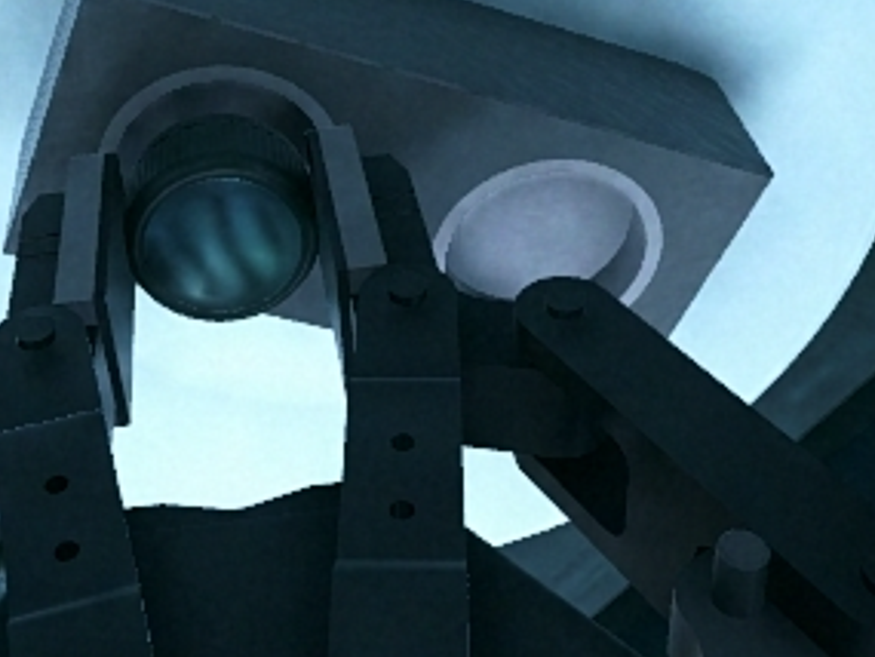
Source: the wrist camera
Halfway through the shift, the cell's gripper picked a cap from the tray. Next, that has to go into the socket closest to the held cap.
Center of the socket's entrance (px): (221, 173)
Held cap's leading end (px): (219, 193)
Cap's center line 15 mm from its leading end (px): (222, 244)
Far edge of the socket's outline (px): (224, 258)
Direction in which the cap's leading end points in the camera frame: [-0.08, -0.48, 0.88]
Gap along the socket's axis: 5.4 mm
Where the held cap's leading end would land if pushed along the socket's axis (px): (218, 173)
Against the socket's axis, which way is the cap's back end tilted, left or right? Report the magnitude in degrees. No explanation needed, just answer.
Right, 1°
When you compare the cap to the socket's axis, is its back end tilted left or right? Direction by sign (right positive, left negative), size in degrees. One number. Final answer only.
1
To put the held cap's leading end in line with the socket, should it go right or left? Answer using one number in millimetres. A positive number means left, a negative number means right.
-0.4
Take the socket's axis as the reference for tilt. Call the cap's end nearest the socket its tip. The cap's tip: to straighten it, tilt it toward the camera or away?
Toward, by 5°.
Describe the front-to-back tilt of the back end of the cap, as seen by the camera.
Leaning toward the camera
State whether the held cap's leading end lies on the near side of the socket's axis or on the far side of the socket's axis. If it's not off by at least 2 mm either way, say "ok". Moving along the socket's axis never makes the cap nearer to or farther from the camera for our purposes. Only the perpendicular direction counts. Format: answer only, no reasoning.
ok
